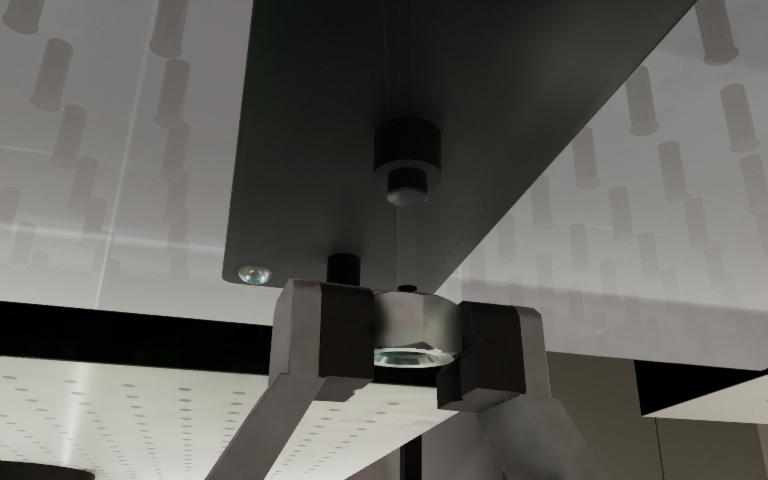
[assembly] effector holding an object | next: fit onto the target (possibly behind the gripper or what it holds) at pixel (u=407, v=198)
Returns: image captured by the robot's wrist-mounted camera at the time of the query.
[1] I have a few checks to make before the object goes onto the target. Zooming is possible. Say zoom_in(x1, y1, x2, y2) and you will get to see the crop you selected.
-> zoom_in(260, 90, 550, 380)
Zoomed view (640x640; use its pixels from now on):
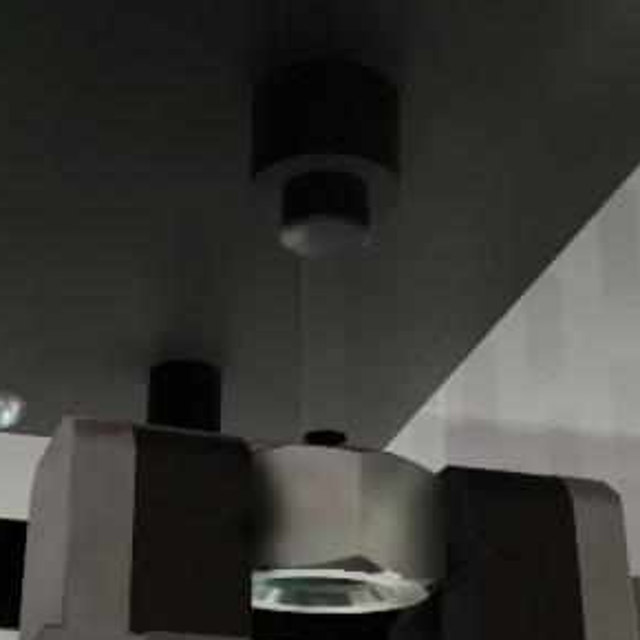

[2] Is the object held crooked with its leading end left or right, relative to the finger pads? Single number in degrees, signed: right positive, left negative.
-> 0.0

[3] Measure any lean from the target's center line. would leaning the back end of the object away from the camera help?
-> no

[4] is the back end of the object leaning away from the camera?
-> yes
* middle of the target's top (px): (325, 239)
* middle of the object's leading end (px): (321, 475)
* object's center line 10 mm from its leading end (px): (318, 590)
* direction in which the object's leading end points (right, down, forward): [0.03, -0.93, 0.35]
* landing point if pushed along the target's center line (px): (322, 235)
